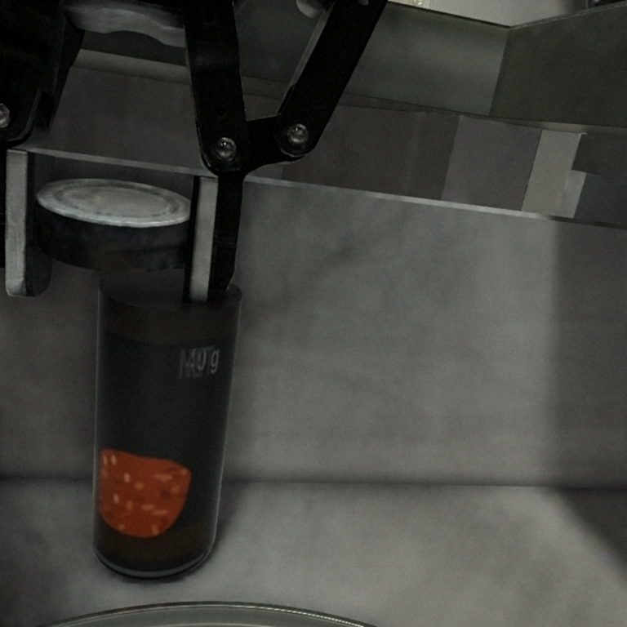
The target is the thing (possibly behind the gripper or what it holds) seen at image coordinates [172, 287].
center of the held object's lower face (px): (117, 244)
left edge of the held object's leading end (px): (37, 237)
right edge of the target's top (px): (242, 292)
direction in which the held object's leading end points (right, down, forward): [-0.18, 0.90, 0.40]
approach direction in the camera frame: [-0.15, 0.93, 0.33]
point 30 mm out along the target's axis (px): (180, 182)
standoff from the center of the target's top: 11.1 mm
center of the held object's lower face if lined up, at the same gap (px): (175, 250)
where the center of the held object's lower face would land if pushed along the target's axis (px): (115, 283)
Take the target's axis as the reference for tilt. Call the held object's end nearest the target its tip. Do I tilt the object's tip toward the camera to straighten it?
Yes.
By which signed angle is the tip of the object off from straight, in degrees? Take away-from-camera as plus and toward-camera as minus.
+5°
